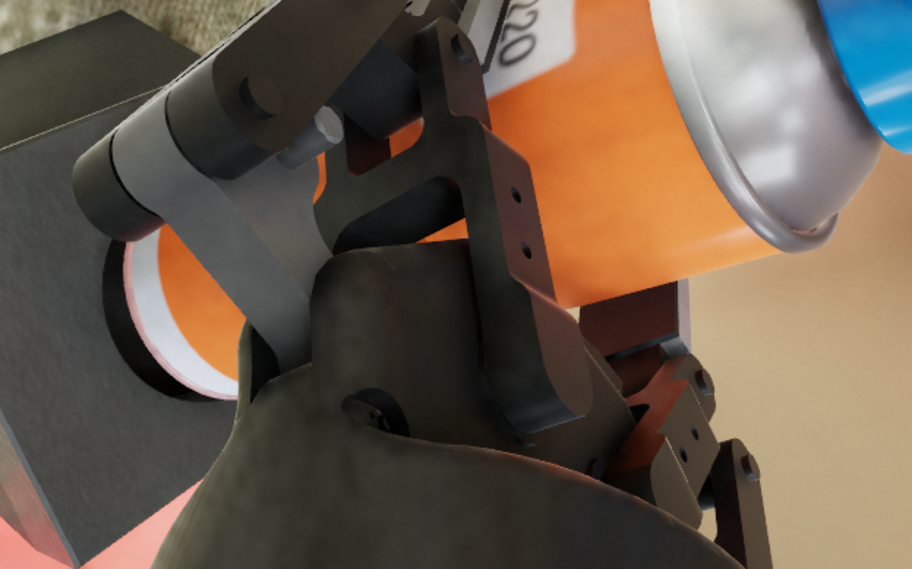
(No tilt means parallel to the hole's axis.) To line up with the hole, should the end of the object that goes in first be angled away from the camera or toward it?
away
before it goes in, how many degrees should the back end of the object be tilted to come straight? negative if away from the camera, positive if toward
+5°
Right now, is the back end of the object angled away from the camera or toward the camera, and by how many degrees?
Away from the camera, 5 degrees
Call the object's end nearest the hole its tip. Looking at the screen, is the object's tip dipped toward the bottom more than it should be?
Yes
